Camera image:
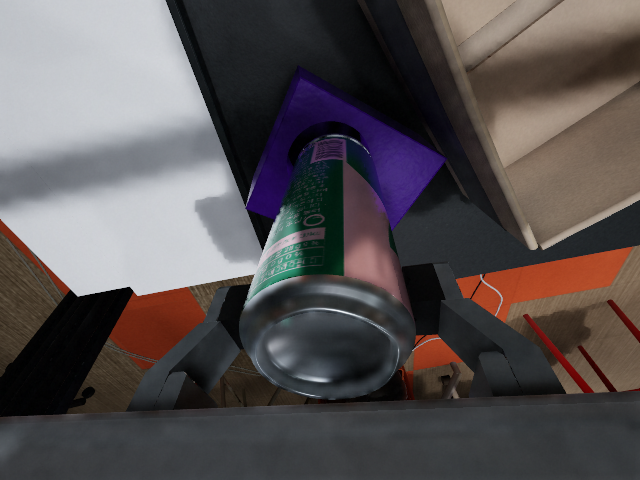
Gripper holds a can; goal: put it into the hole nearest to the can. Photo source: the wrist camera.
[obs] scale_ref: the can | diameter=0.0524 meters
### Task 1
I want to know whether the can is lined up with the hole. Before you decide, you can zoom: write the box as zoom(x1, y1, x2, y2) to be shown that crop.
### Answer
zoom(190, 70, 530, 410)
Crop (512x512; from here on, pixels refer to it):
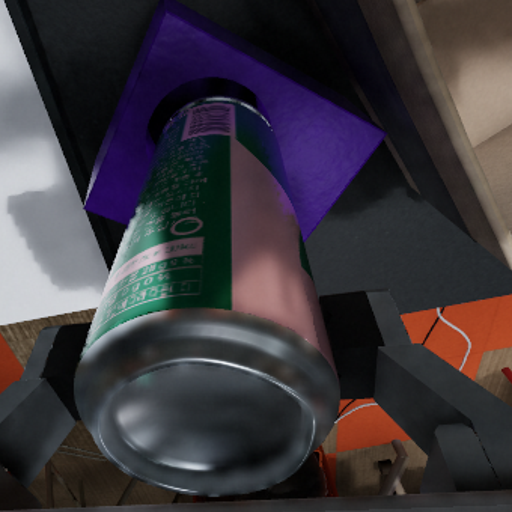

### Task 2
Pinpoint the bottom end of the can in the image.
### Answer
[217, 156]

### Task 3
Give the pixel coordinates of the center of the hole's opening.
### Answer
[209, 143]

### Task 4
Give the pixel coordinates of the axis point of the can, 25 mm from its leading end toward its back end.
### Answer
[216, 181]

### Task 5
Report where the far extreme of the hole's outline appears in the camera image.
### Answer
[224, 196]

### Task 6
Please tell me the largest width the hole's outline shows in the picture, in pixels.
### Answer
128

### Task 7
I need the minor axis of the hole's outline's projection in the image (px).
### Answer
120

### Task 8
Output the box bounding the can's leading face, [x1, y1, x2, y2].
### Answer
[158, 95, 278, 209]

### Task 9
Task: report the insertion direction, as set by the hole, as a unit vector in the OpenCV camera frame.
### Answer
[-0.08, -0.59, 0.80]

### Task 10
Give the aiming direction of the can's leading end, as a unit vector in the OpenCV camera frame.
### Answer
[0.06, -0.57, 0.82]

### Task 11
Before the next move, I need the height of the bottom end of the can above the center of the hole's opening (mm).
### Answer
5.5

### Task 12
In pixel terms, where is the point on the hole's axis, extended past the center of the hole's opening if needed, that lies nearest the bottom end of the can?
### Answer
[210, 148]

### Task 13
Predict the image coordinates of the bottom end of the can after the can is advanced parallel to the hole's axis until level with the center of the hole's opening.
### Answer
[216, 151]

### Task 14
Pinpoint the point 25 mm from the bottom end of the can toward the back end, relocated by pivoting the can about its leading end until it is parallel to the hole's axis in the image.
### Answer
[225, 182]

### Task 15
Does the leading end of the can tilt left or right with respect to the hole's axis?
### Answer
right

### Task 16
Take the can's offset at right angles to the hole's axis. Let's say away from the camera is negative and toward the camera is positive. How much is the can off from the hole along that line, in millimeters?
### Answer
-4.4 mm

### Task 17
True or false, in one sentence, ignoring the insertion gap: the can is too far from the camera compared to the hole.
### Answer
True, it is too far from the camera.

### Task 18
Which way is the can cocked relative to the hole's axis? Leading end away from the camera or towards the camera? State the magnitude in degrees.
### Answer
3 degrees away

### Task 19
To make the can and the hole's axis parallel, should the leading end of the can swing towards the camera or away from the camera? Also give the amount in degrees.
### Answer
3 degrees towards
